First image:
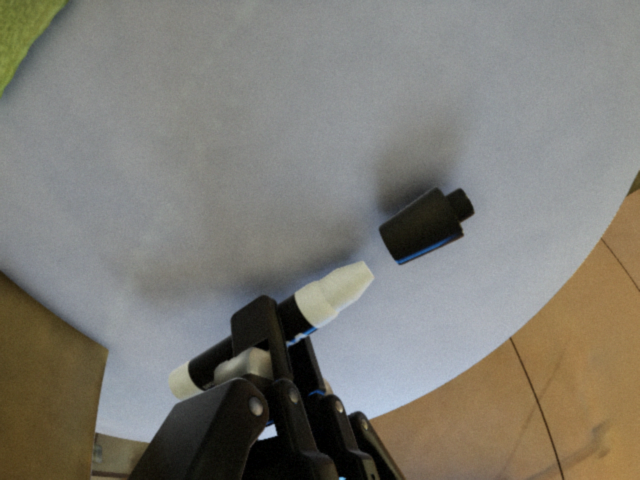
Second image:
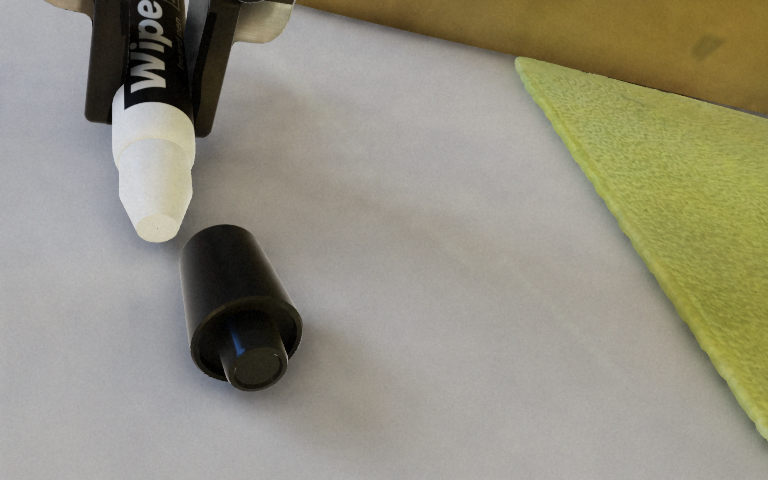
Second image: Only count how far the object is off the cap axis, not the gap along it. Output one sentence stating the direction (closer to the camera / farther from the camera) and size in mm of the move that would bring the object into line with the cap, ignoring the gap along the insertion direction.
Move it 1 mm farther from the camera.
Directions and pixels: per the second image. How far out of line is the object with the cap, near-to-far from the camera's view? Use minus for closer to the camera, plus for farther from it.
-1 mm
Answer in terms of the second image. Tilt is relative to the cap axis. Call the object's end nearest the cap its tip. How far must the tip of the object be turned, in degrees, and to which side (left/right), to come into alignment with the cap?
9 degrees, right
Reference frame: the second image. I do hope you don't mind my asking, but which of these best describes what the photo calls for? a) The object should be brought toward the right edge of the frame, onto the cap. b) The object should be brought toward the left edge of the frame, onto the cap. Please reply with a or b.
a
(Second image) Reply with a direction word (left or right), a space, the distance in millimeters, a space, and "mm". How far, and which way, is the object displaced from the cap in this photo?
left 10 mm
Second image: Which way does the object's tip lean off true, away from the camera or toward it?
Away
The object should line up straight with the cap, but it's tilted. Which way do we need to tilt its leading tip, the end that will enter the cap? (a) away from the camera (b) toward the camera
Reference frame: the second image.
b
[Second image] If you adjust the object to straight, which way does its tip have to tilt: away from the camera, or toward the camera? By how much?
Toward the camera, 10 degrees
